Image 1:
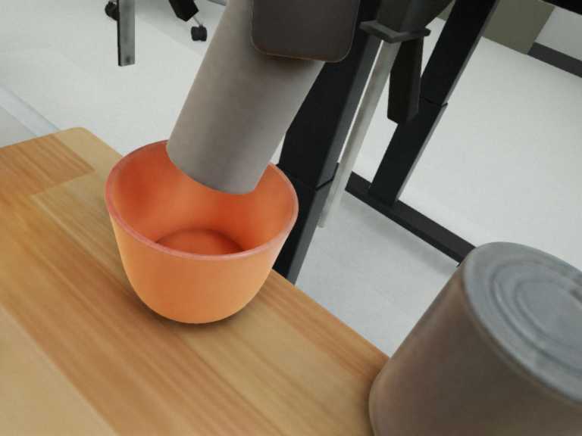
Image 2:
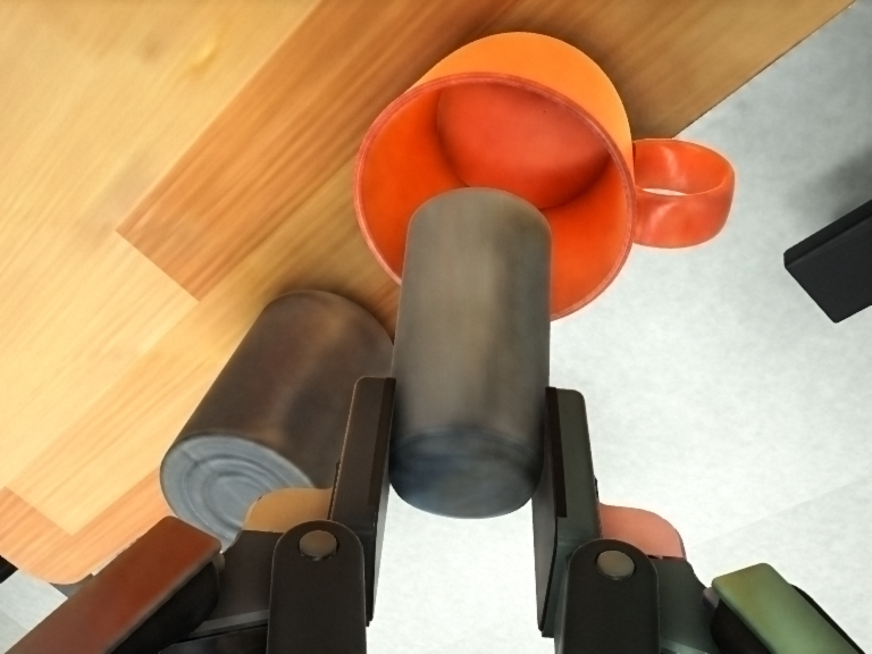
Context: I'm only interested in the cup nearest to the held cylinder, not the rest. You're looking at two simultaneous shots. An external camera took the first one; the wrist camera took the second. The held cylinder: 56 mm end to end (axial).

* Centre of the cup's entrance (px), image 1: (207, 188)
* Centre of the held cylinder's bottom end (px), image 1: (212, 166)
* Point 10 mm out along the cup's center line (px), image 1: (210, 162)
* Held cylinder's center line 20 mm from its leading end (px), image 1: (241, 107)
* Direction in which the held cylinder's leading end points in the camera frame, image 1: [-0.49, 0.76, 0.43]
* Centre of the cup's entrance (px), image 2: (490, 211)
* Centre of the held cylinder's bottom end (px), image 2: (479, 235)
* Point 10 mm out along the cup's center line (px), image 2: (479, 236)
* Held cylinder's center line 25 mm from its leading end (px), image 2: (472, 339)
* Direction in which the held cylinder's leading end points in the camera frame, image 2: [0.08, -0.81, 0.59]
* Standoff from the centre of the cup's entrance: 8.7 mm
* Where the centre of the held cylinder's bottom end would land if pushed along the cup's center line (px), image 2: (488, 213)
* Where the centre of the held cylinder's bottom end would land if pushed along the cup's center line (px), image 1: (209, 189)
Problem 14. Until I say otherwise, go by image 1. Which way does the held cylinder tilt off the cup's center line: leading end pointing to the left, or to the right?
Left
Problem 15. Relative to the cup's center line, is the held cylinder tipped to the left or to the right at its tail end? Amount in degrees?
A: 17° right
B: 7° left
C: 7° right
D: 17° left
A
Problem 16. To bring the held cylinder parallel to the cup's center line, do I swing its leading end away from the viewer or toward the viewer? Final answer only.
Away
